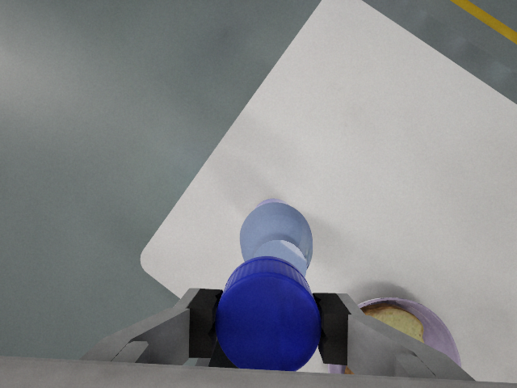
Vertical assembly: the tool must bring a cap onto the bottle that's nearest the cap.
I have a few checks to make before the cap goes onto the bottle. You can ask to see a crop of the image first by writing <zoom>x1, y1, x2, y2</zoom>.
<zoom>180, 208, 360, 388</zoom>
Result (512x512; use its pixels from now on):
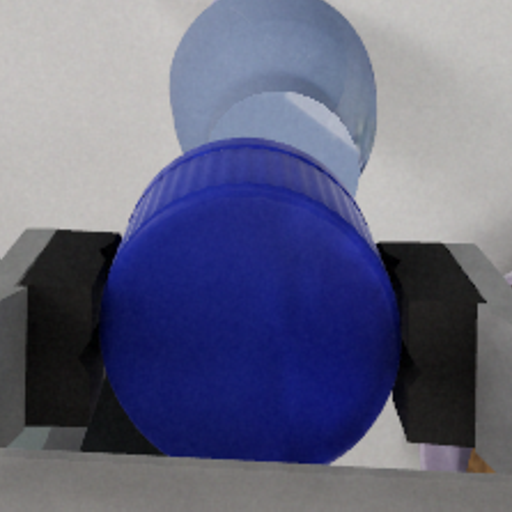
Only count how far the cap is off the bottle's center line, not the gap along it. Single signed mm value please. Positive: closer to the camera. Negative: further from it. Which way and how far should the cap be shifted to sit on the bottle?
2
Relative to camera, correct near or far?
Near
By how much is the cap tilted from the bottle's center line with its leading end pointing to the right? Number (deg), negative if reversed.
0
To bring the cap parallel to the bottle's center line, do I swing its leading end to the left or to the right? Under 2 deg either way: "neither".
neither
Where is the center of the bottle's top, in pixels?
(281, 167)
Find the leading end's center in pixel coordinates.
(247, 259)
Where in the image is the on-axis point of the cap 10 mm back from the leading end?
(247, 298)
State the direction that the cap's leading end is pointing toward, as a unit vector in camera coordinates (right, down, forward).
[0.05, 0.01, 1.00]
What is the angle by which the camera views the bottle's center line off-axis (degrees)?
22
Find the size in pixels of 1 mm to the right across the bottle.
4.5
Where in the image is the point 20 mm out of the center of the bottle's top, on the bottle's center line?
(288, 210)
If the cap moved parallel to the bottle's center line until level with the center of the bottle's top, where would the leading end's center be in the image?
(247, 176)
